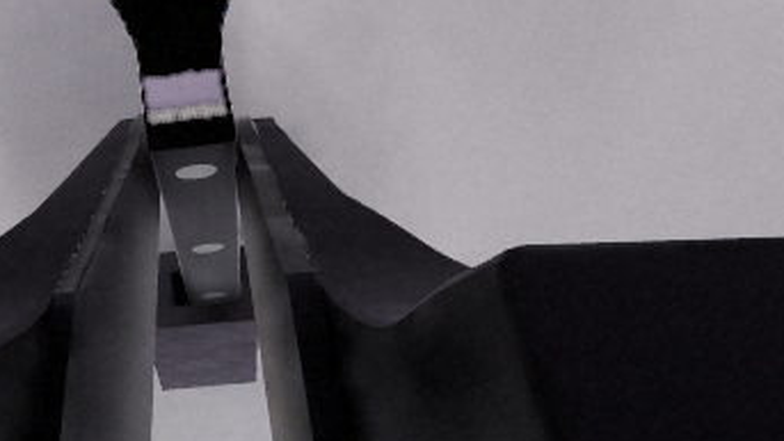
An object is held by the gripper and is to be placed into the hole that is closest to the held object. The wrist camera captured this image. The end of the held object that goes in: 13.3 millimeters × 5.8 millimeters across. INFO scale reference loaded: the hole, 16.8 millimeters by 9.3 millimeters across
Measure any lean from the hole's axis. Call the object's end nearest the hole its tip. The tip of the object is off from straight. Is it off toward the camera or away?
away

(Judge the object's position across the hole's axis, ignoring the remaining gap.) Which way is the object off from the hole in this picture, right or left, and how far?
Right, 3 mm

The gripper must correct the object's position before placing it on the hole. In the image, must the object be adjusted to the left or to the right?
To the left

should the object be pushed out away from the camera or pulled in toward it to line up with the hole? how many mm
pushed out away from the camera, 3 mm

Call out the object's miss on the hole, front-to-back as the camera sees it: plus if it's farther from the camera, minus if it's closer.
-3 mm
